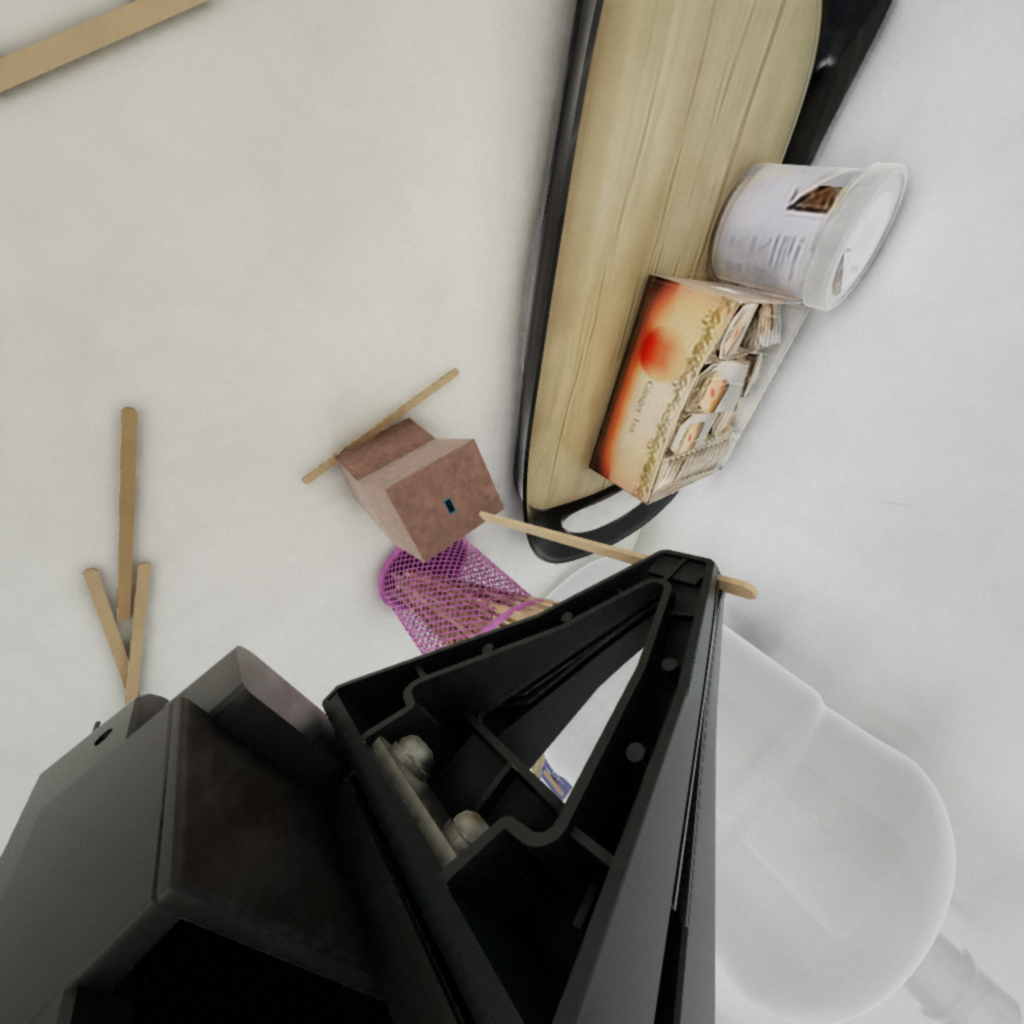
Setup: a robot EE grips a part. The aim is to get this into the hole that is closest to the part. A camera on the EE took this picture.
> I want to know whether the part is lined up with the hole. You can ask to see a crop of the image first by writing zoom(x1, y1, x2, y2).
zoom(420, 440, 540, 560)
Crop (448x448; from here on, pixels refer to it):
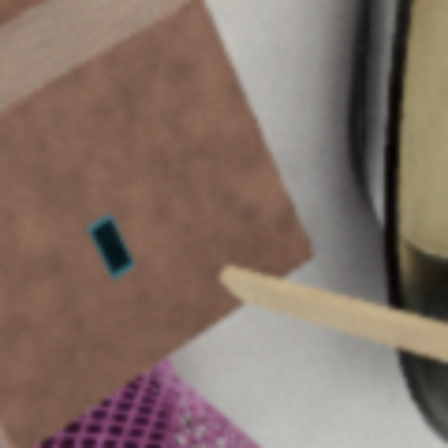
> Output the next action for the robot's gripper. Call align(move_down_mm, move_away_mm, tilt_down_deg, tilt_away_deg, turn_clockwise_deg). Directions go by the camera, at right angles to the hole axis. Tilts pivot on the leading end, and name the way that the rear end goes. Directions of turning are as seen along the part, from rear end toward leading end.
align(0.0, 0.3, 0, -1, 16)
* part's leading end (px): (229, 281)
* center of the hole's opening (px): (111, 246)
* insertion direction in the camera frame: [-0.56, -0.14, 0.82]
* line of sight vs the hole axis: 27°
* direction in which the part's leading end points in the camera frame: [-0.57, -0.14, 0.81]
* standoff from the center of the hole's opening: 29.9 mm
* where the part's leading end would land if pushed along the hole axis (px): (109, 246)
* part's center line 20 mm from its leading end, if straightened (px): (330, 311)
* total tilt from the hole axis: 1°
